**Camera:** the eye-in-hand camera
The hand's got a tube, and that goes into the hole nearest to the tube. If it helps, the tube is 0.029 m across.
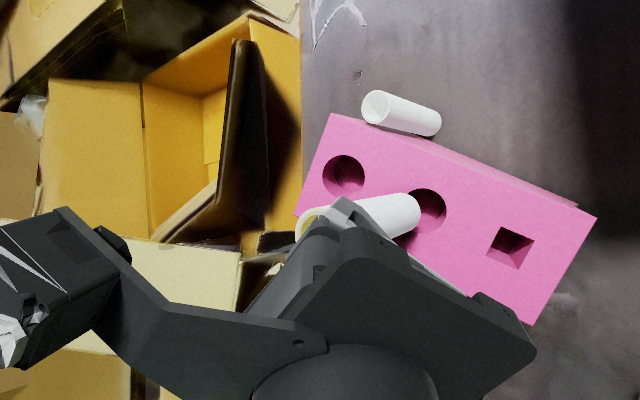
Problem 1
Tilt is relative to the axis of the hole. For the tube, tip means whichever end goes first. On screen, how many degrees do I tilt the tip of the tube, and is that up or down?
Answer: 3°, up

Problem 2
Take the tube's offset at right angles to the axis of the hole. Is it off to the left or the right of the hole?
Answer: left

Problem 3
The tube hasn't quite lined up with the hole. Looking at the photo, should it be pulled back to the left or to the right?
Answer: It should be pulled back to the right.

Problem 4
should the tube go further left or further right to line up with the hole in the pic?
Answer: further right

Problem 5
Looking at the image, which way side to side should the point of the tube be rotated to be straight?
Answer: Left

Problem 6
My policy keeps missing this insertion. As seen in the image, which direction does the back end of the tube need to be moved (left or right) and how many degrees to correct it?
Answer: Right, 16 degrees
